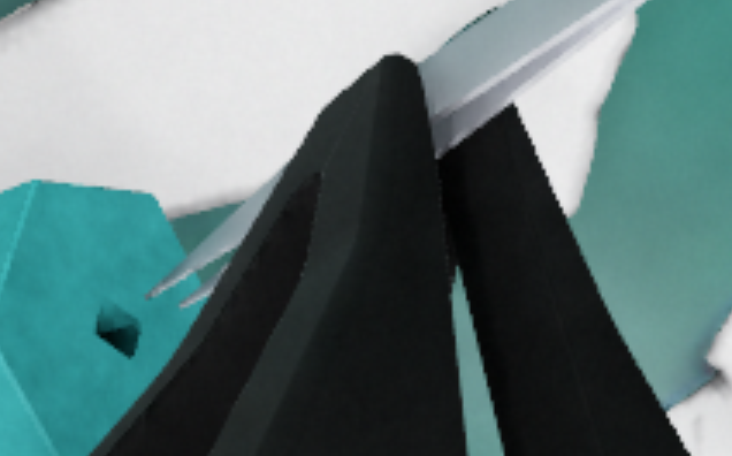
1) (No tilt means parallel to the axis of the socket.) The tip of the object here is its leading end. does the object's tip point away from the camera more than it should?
yes
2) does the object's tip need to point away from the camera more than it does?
no
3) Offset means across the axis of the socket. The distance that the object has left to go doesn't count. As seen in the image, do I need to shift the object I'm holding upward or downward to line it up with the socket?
downward
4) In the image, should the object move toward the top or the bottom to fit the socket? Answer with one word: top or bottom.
bottom
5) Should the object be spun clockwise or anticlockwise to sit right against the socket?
clockwise
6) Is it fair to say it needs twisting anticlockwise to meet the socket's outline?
No
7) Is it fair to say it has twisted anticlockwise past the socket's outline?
Yes
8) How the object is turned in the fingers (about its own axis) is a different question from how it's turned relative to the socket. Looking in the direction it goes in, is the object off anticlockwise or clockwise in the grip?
anticlockwise
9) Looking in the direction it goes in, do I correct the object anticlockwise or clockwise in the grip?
clockwise
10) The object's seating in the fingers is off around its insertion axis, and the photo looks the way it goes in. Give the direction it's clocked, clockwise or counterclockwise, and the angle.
counterclockwise, 9°
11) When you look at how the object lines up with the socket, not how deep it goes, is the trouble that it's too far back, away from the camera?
Yes
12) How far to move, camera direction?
7.0 mm toward the camera.
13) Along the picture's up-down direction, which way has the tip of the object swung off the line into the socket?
Downward
